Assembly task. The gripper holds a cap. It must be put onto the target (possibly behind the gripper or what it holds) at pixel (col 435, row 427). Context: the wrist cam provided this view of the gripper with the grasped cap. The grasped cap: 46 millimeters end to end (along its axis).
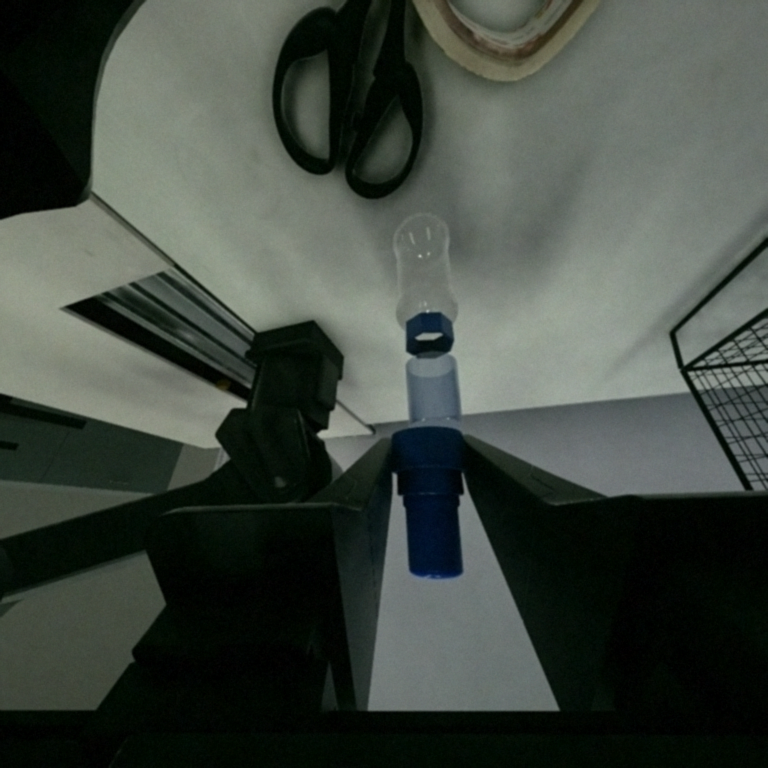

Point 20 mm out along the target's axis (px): (440, 481)
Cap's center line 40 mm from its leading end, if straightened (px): (433, 555)
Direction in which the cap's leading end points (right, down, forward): [0.00, -0.90, 0.44]
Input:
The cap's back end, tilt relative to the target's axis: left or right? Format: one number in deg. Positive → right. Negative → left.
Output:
1
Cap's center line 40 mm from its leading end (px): (434, 554)
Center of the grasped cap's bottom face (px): (426, 435)
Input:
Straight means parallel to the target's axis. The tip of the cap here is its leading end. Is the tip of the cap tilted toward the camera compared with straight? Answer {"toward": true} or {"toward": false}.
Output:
{"toward": true}
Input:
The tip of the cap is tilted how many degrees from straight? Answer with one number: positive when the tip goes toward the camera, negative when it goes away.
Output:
+2°
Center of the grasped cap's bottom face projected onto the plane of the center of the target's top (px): (425, 429)
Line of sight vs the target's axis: 72°
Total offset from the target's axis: 4.3 mm
